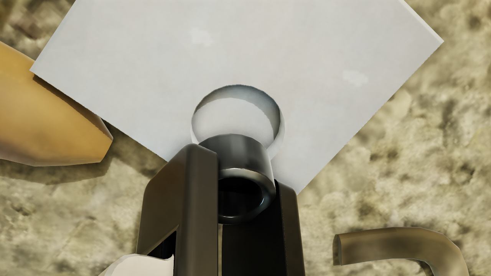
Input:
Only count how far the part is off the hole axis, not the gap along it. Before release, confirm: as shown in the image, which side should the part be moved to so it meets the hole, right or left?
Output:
Right

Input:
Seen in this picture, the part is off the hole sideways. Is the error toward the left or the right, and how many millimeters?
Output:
Toward the left, 3.5 mm

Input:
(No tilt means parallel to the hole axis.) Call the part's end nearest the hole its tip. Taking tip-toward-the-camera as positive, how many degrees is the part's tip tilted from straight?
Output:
20.0 degrees

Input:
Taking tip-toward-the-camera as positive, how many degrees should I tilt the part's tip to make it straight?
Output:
-20.0 degrees

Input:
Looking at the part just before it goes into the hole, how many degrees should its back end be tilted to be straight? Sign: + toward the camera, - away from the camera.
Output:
+20.0°

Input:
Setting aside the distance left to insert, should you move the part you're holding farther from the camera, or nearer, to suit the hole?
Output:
Nearer
